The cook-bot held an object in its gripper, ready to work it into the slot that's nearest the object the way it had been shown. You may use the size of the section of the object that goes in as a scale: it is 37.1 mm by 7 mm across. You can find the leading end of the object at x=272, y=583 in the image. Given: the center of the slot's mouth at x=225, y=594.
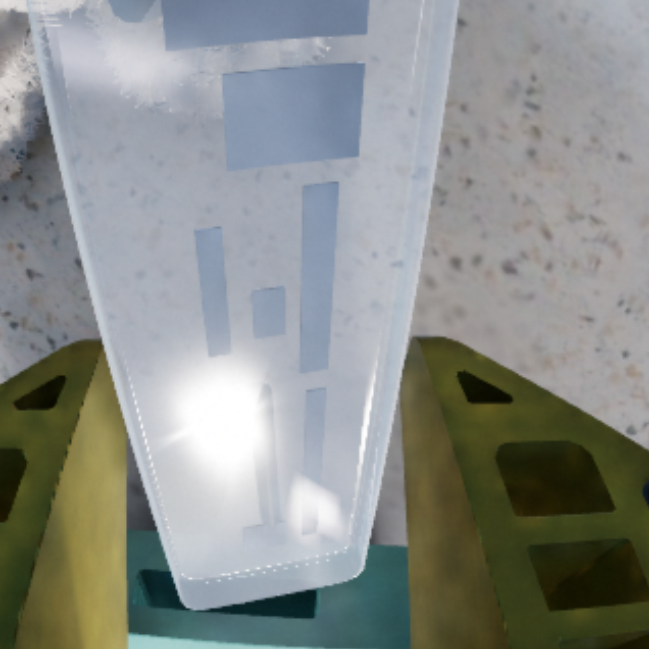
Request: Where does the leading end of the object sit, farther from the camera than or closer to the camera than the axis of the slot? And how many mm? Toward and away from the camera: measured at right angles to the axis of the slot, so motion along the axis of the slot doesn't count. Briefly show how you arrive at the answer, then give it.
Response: Leading end at x=272, y=583, slot at x=225, y=594
Gap along the axis ≈ 2.7 mm
Pushed straight in, it lands at x=272, y=589
Its miss has a component of 0.6 px farther from the camera
Scale that way ≈ 4.35 px/mm
Offset = 0.6 / 4.35 = 0.1 mm
So: farther, 0.1 mm
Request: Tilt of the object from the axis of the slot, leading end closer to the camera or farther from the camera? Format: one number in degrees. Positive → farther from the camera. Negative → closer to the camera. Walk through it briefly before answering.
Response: Leading end at x=272, y=583
50 mm back along its center line: x=264, y=437
If it were straight, that would be at x=267, y=434
The difference has a component of 2.7 px closer to the camera
At about 5.51 px/mm, that's 2.7 / 5.51 = 0.5 mm
Its back end leans asin(0.5 / 50) = 1° that way, so its leading end points farther from the camera
So: 1
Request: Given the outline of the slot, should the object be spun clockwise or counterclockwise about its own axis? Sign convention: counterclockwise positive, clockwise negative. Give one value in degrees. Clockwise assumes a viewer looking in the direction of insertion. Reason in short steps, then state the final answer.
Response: Across its leading end, its midline runs from x=190, y=599 to x=352, y=567
Matched to the slot, that would run from x=189, y=578 to x=355, y=587
So it's rolled about 16° counterclockwise
So: -16
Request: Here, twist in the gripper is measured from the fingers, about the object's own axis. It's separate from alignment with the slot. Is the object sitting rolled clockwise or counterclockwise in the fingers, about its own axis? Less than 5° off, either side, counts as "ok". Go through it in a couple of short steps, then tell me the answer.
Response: Across its leading end, its midline runs from x=190, y=599 to x=352, y=567
Square in the fingers, that would run from x=189, y=584 to x=355, y=581
So it's rolled about 11° counterclockwise
So: counterclockwise
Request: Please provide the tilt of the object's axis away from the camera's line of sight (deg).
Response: 25°
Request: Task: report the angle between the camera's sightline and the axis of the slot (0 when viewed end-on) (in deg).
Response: 25°
